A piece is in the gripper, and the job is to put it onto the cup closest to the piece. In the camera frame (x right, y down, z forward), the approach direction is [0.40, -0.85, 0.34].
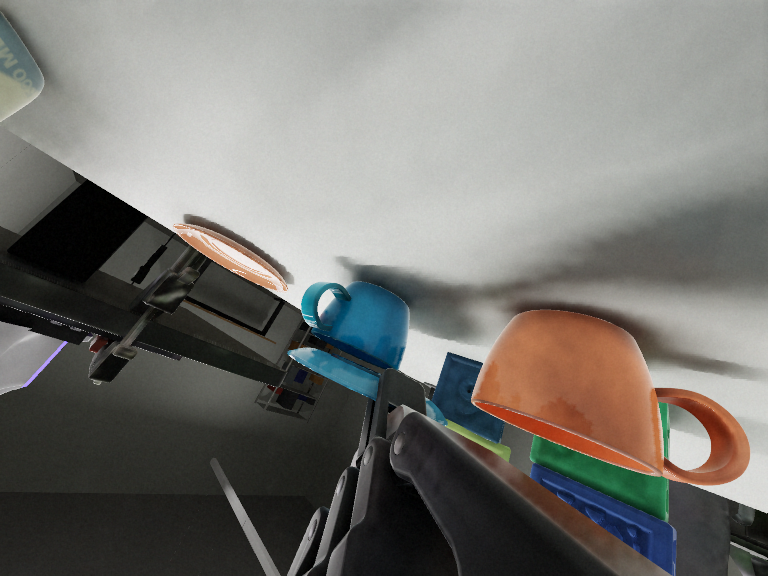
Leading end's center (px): (372, 370)
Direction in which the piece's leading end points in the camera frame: [0.39, -0.88, 0.28]
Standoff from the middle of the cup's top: 5 mm
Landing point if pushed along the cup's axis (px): (376, 362)
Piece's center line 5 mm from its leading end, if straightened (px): (368, 378)
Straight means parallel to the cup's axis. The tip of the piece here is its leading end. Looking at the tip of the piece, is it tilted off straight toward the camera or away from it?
Toward
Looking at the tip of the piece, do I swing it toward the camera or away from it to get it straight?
Away
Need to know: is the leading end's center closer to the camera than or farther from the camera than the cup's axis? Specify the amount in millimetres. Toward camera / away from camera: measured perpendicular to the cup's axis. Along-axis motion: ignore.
Hard to tell from this view: probably between 22 mm closer and 5 mm farther. I'd look again from closer, or from another side.
